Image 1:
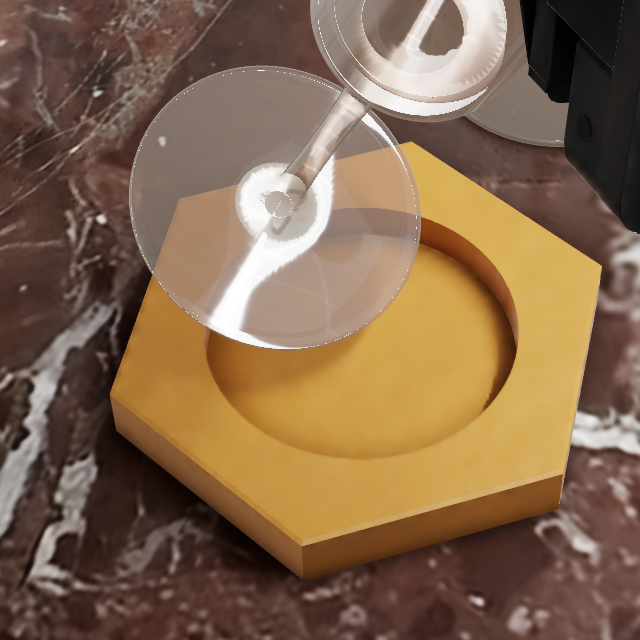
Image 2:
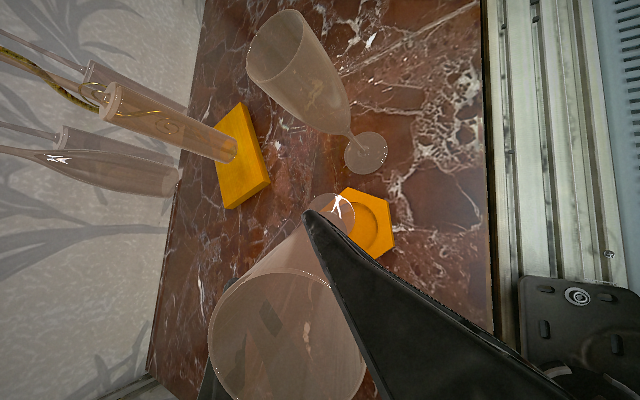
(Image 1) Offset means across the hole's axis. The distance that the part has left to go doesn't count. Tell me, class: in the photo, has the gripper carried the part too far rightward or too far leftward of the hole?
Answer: It has carried it too far leftward.
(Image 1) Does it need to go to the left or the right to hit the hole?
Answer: right
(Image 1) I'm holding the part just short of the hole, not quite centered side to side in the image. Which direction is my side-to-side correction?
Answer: Rightward.
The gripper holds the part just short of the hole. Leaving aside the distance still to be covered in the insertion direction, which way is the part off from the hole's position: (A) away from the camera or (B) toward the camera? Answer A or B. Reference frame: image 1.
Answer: A
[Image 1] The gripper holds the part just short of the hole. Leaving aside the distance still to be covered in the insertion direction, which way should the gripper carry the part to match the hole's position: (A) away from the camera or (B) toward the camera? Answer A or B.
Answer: B
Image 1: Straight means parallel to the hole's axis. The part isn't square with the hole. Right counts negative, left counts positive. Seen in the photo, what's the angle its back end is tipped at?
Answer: -16°
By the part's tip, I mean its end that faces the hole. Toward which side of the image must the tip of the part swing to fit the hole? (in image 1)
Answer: Right
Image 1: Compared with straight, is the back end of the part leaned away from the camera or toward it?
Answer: Toward the camera
